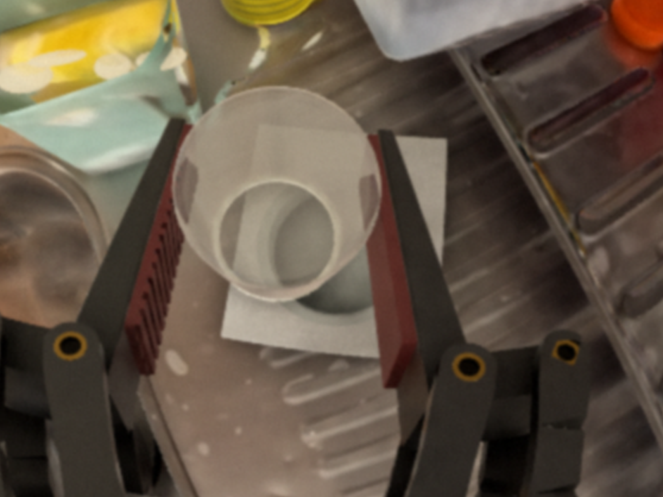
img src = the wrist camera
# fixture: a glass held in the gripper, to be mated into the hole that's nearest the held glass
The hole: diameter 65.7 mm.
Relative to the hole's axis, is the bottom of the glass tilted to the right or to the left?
Left
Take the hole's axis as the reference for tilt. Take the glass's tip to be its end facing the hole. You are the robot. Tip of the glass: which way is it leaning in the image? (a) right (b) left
b
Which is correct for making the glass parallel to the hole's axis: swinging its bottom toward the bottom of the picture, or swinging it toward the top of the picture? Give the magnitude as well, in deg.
Down, 5°
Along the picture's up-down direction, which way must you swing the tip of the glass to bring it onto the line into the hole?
Downward
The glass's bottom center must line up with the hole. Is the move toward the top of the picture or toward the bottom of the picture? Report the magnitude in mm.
Down, 4 mm
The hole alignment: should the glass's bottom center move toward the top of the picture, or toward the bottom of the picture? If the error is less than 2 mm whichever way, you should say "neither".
Down
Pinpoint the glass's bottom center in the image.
(277, 237)
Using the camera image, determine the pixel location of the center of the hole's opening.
(338, 245)
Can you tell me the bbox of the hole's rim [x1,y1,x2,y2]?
[268, 180, 408, 314]
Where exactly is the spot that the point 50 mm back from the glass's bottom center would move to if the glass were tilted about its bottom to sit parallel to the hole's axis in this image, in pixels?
(259, 213)
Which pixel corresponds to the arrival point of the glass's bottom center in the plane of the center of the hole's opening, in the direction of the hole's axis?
(278, 238)
